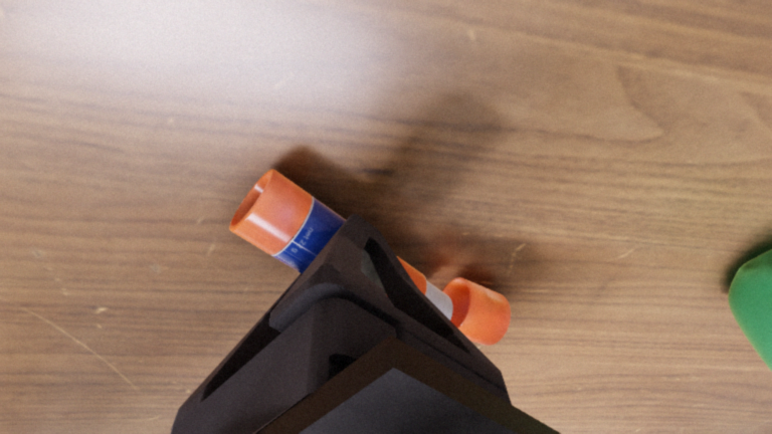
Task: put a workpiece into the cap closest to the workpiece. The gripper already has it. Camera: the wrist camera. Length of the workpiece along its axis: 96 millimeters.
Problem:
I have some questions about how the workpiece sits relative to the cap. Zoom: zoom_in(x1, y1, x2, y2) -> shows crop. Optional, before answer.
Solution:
zoom_in(230, 70, 580, 420)
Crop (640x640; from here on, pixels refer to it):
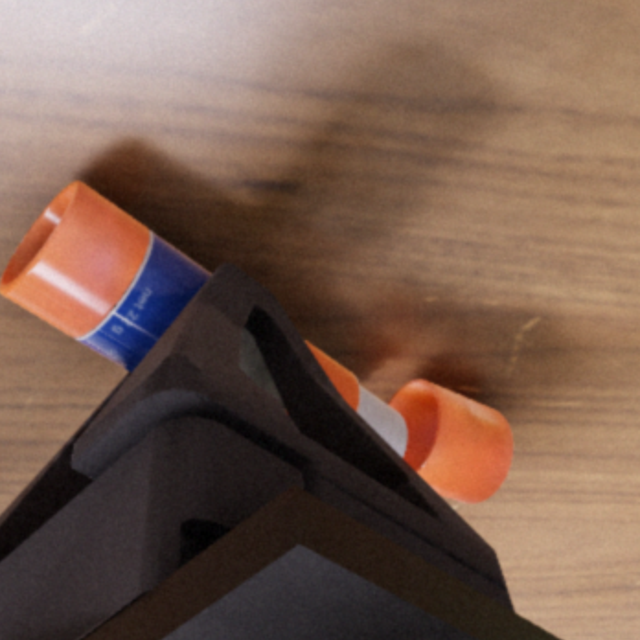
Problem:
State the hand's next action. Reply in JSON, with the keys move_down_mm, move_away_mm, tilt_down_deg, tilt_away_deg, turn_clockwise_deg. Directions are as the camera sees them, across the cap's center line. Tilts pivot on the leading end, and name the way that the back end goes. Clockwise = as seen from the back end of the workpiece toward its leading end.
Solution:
{"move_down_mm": -8.6, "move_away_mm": 4.7, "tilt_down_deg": 11, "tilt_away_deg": 6, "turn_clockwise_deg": 0}
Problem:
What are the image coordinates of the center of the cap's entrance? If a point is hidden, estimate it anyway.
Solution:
(406, 429)
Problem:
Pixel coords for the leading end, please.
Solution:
(370, 452)
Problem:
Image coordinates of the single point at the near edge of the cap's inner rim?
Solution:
(434, 438)
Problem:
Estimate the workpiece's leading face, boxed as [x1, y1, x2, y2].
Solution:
[335, 408, 407, 498]
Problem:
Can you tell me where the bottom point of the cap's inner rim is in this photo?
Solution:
(391, 476)
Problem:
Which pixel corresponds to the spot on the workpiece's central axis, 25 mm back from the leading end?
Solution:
(298, 405)
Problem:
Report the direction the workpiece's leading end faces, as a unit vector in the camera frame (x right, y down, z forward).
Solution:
[0.72, 0.54, 0.42]
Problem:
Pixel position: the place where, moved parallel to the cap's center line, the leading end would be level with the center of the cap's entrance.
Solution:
(406, 464)
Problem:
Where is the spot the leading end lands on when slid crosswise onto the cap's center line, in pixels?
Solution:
(371, 416)
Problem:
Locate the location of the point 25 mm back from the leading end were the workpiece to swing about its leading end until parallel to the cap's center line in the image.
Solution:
(284, 422)
